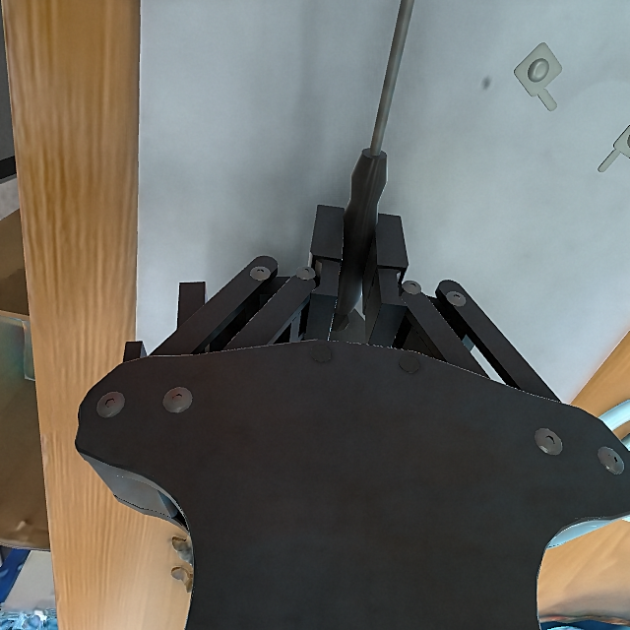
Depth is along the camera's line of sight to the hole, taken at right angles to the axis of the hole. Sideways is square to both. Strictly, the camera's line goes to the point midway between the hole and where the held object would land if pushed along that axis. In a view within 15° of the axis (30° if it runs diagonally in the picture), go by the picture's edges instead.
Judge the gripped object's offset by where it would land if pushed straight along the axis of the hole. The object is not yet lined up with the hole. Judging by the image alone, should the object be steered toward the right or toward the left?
Toward the left
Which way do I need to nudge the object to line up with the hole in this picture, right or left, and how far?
Left, 1.7 mm
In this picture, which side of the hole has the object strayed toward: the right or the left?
It has strayed toward the right.
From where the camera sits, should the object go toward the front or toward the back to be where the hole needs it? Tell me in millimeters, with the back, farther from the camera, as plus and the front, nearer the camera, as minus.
-4.6 mm
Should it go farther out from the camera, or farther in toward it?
Farther in toward the camera, 4.6 mm.
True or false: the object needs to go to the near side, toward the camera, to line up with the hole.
True
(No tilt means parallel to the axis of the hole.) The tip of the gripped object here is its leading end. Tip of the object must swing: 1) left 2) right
1
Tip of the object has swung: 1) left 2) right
2
